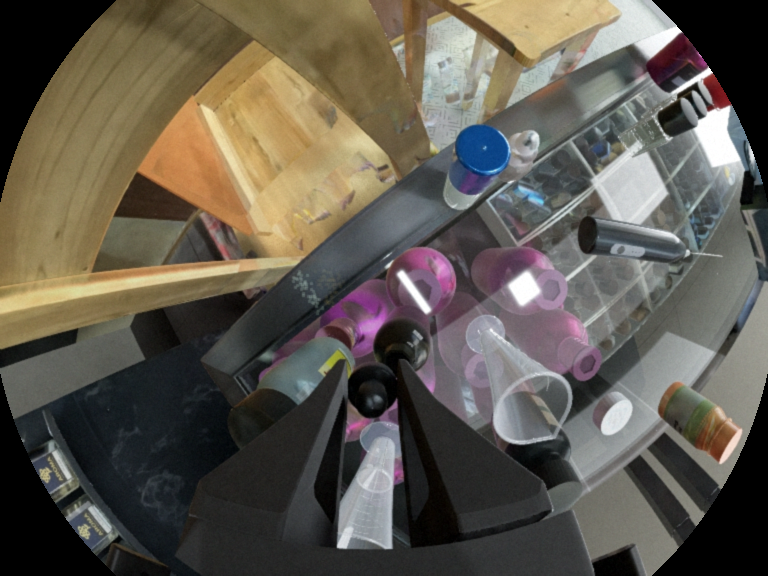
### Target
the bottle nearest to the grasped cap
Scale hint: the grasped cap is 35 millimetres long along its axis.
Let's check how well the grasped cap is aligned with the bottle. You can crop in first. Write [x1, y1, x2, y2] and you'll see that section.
[300, 330, 450, 480]
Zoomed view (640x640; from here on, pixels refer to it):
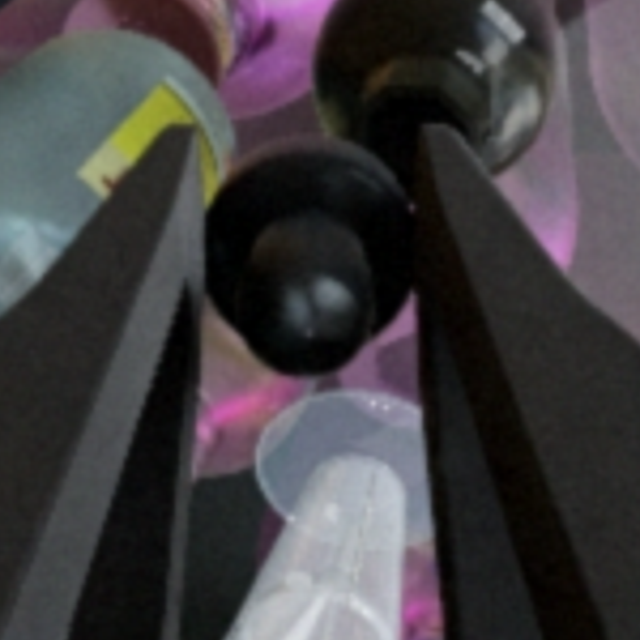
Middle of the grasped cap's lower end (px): [310, 230]
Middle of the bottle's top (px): [412, 146]
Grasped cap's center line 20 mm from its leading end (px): [306, 281]
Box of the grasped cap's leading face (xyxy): [209, 132, 411, 325]
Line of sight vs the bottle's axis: 24.3 degrees
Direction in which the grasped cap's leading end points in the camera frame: [-0.03, 0.12, 0.99]
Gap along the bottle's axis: 19.9 mm
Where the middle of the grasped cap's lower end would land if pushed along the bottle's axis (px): [341, 157]
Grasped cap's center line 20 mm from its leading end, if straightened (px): [267, 326]
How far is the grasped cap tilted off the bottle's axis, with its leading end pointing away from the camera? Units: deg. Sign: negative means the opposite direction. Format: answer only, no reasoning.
16.8
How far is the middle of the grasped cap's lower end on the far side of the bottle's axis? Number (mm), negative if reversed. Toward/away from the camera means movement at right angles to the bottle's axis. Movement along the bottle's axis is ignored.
4.7
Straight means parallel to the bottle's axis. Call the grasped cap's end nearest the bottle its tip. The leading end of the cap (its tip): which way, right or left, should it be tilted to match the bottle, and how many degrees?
Right, 5.5°
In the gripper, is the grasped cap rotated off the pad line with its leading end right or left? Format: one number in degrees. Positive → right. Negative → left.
0.5
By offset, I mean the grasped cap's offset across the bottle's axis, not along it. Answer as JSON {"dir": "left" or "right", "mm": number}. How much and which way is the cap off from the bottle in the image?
{"dir": "left", "mm": 7.7}
